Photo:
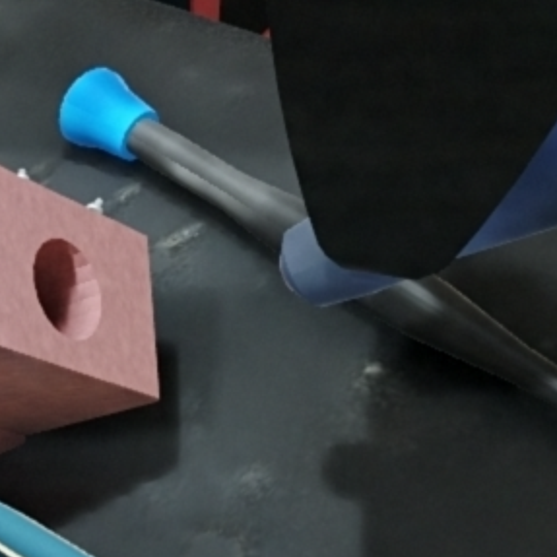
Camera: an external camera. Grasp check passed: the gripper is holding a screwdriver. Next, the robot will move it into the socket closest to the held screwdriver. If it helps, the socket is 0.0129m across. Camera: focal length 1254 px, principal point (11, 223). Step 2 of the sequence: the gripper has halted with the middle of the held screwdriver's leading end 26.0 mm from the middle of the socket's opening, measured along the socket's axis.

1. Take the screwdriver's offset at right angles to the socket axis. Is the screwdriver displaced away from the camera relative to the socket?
Yes
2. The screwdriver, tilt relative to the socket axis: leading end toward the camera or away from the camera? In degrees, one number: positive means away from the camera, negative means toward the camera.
-5
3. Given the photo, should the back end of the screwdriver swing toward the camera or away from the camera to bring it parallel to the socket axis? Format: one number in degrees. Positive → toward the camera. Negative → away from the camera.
+5
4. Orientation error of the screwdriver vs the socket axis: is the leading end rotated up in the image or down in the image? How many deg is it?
down, 5°
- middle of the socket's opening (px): (68, 288)
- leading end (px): (289, 274)
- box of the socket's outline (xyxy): [33, 238, 101, 339]
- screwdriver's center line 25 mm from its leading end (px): (501, 185)
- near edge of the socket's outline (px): (37, 297)
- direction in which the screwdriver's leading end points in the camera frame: [-0.75, 0.39, 0.53]
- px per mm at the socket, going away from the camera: 4.8
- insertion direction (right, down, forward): [-0.74, 0.30, 0.60]
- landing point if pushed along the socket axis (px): (108, 330)
